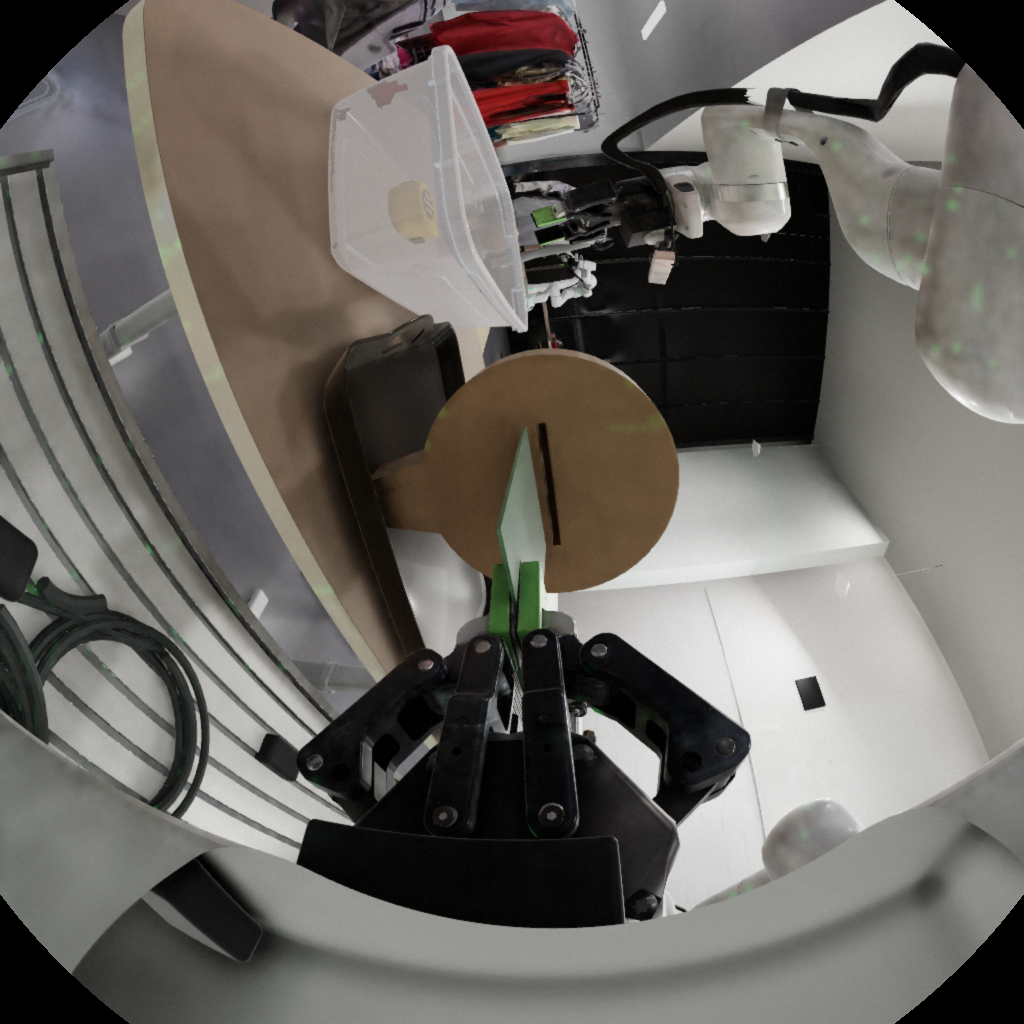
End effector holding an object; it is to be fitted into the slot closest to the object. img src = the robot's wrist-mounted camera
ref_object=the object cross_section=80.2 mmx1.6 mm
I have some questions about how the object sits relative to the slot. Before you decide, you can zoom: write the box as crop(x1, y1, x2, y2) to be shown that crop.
crop(430, 350, 650, 570)
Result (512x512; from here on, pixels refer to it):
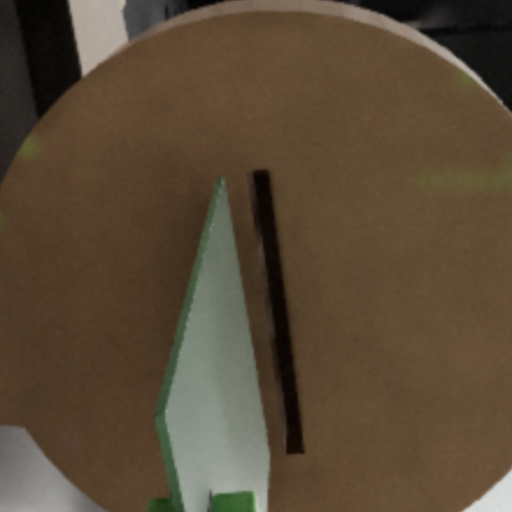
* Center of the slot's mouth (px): (277, 320)
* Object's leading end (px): (245, 323)
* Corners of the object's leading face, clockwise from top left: (217, 176), (223, 175), (269, 455), (264, 455)
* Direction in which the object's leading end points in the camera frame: [0.10, -0.45, 0.89]
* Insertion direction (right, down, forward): [0.11, -0.45, 0.89]
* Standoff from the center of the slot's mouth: 0.0110 m
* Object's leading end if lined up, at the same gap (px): (276, 337)
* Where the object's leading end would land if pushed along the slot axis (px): (248, 307)
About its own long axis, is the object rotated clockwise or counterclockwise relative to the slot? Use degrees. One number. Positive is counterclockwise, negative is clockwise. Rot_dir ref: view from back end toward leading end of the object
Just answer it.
1
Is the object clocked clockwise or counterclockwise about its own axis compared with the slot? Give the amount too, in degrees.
Counterclockwise, 1 degree
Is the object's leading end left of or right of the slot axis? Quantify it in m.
Left, 0.0083 m
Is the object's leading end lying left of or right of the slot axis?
Left
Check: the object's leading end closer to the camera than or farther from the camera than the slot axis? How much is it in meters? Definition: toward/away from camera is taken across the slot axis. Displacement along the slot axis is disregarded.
Closer, 0.0028 m
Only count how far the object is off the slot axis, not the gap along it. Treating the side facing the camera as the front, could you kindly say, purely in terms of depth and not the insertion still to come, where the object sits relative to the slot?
In front of it
